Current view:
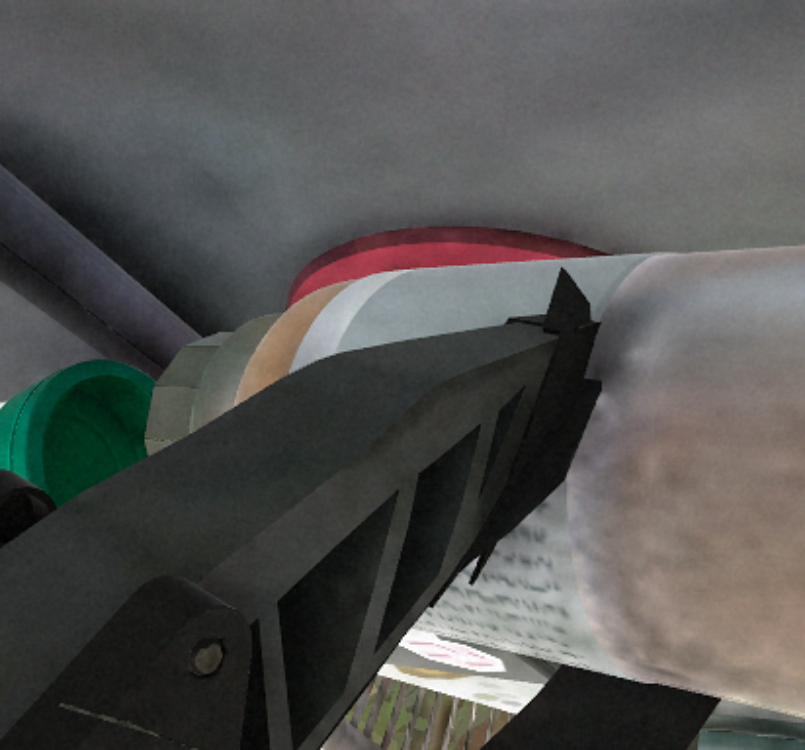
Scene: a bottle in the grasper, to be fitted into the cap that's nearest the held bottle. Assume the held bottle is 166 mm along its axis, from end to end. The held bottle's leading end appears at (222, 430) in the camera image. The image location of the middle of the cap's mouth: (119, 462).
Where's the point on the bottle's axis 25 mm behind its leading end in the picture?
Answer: (325, 438)
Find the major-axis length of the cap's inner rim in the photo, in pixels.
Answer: 180
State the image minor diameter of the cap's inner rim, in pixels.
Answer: 142
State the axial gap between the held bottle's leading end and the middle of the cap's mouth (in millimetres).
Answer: 23.0
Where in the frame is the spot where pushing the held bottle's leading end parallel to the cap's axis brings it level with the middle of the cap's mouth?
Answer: (141, 454)
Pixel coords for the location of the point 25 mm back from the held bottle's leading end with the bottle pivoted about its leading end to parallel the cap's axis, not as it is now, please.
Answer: (325, 399)
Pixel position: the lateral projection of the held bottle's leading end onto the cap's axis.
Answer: (200, 438)
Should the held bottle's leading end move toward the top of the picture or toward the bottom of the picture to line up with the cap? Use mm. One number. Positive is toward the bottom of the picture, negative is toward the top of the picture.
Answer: 0.2
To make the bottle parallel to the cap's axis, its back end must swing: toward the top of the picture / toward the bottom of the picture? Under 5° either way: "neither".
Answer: up
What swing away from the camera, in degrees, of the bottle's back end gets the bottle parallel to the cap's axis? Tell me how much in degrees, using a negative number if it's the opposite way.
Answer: 5
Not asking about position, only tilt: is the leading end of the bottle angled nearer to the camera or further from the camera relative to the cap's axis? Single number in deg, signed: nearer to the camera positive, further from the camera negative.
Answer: -5
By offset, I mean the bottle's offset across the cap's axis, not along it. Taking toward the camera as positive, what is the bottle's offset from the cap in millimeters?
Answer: -5.9 mm
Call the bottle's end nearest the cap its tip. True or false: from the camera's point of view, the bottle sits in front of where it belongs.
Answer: False
